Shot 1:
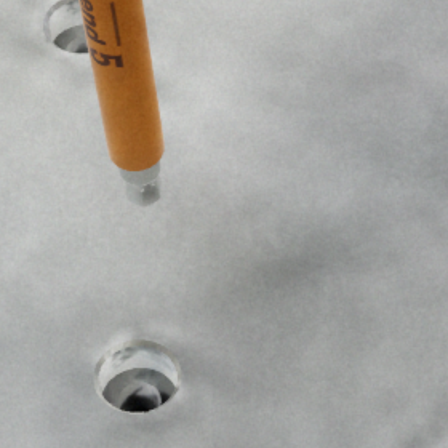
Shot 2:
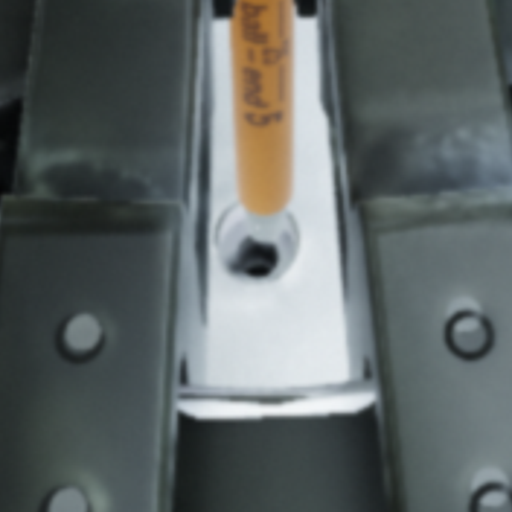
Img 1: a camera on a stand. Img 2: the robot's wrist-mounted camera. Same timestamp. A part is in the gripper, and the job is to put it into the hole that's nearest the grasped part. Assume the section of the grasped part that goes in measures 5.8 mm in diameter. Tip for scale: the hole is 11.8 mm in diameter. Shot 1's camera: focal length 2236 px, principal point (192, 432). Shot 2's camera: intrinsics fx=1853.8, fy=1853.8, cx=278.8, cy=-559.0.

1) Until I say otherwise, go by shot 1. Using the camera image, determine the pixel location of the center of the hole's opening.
(137, 376)
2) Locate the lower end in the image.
(144, 195)
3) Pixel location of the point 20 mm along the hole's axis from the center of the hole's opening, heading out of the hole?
(130, 298)
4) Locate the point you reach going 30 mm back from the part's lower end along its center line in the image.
(122, 64)
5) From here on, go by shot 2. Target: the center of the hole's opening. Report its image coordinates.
(256, 239)
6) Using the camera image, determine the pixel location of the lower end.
(265, 228)
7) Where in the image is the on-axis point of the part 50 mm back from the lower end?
(261, 28)
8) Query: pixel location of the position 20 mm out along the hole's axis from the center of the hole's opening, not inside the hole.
(253, 187)
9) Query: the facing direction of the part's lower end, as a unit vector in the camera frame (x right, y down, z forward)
[0.01, 0.75, 0.66]
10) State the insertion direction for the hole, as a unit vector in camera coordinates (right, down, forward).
[0.01, 0.69, 0.73]
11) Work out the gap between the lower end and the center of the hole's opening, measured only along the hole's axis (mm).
31 mm
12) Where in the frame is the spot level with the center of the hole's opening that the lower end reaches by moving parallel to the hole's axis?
(269, 307)
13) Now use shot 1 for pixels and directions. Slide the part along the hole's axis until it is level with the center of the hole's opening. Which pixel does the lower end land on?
(154, 322)
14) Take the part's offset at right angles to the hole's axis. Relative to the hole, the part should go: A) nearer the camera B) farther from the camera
A
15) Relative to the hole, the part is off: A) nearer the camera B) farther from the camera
B
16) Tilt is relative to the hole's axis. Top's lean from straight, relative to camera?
4° toward the camera.
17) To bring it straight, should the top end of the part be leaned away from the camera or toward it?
Lean it 4 degrees away from the camera.
